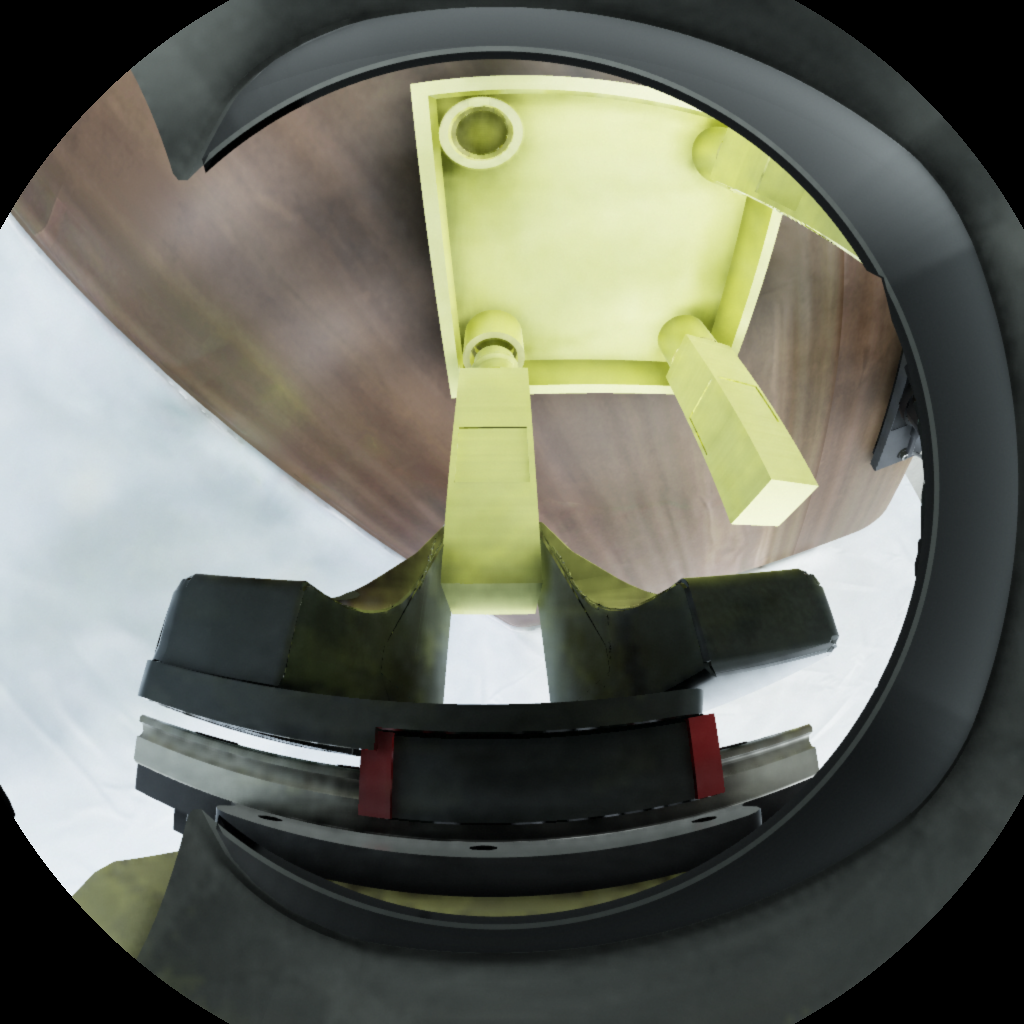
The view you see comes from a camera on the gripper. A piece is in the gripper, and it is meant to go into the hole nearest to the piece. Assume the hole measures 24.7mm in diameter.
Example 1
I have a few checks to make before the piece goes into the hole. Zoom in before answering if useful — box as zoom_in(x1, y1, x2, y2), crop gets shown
zoom_in(410, 290, 590, 470)
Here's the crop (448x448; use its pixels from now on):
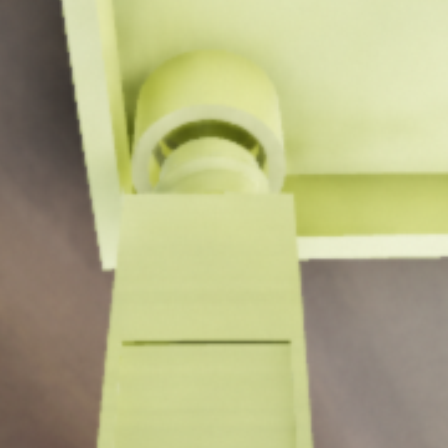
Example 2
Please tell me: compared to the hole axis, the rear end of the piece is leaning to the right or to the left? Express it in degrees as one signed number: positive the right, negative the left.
-1
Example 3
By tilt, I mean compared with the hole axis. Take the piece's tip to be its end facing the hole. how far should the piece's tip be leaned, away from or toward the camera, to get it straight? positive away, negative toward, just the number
+3°
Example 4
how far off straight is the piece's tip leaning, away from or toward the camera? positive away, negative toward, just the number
-3°
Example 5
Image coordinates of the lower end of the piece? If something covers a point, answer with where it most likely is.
(210, 176)
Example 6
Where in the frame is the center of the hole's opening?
(208, 170)
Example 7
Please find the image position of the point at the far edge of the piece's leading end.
(210, 215)
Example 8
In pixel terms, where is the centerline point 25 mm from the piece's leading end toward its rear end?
(208, 255)
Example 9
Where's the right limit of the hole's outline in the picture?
(269, 169)
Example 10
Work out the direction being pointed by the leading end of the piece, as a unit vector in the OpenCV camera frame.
[-0.02, -0.85, 0.53]
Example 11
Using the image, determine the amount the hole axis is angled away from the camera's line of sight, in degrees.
33
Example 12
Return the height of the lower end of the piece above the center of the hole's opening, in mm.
3.0
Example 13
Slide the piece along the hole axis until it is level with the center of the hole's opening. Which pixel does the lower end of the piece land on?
(209, 168)
